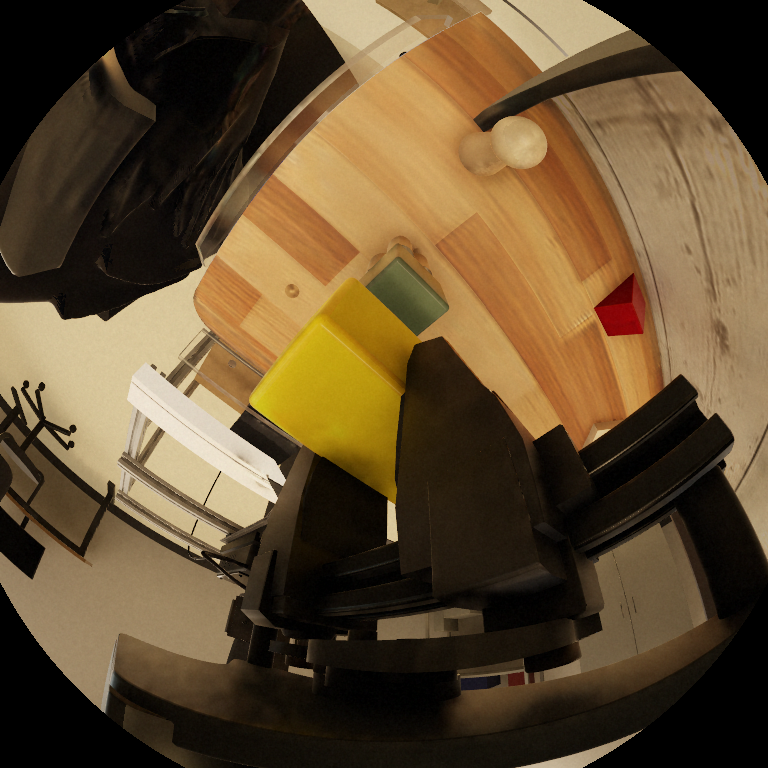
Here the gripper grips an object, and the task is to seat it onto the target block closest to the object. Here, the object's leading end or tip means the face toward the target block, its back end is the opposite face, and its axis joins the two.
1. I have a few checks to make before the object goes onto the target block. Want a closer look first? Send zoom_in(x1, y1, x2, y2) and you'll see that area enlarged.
zoom_in(260, 220, 570, 530)
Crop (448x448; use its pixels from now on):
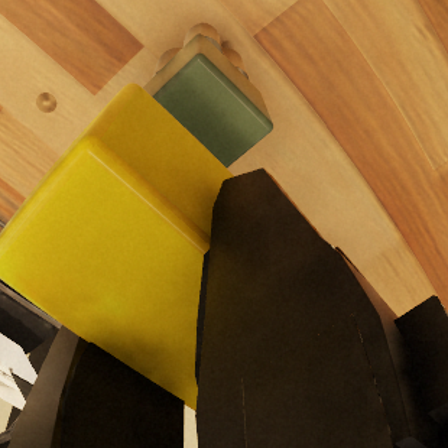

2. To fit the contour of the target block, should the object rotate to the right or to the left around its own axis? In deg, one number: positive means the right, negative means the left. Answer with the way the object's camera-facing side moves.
0

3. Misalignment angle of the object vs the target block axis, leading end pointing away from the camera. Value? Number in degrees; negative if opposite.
3

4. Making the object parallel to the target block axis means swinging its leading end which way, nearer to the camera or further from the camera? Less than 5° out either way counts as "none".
none

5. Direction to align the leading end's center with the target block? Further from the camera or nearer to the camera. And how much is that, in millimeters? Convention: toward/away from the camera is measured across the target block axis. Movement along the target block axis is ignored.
nearer, 9 mm

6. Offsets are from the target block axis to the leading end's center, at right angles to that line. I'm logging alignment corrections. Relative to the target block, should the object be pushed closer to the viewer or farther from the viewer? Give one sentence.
It should be pushed closer to the viewer.

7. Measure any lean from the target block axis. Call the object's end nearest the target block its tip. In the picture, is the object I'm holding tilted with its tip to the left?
No

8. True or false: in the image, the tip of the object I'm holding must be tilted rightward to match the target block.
False

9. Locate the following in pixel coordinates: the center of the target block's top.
(198, 128)

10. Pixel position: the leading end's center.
(197, 231)

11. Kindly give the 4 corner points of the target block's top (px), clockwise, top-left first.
(119, 129), (200, 50), (277, 129), (197, 195)

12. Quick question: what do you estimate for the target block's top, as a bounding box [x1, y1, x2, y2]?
[119, 50, 277, 195]

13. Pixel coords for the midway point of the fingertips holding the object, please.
(195, 281)

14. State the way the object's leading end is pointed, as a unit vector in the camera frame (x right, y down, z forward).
[0.10, -0.56, 0.82]

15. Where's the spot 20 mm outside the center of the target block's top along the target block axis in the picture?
(198, 164)

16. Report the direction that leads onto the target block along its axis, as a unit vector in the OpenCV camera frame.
[0.04, -0.61, 0.79]

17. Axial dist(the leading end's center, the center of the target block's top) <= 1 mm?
no

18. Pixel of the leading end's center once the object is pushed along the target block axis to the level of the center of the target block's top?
(198, 158)
